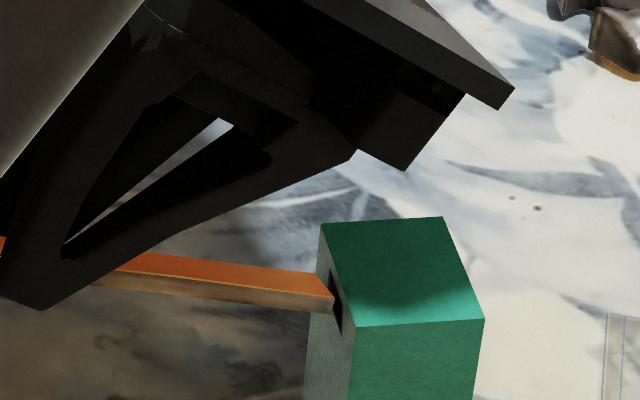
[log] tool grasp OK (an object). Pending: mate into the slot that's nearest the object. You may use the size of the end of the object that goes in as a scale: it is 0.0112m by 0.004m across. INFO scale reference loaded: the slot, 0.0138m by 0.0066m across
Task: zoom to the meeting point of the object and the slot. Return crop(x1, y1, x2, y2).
crop(140, 170, 370, 400)
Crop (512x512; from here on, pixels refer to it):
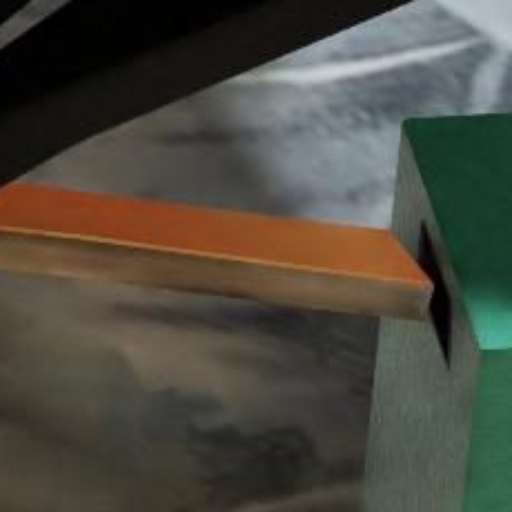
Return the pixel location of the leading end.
[407, 274]
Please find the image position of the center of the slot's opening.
[435, 294]
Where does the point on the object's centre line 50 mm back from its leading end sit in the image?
[23, 230]
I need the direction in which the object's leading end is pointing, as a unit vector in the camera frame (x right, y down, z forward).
[0.76, 0.11, 0.64]
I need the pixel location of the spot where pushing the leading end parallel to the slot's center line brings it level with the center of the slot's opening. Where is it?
[435, 272]
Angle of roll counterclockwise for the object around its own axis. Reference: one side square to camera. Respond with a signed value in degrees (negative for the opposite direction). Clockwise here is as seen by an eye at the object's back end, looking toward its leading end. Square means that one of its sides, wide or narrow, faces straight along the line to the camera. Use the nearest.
-32
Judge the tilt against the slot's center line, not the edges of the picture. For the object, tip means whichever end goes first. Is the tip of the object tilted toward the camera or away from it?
away
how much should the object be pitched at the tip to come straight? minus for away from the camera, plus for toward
+28°
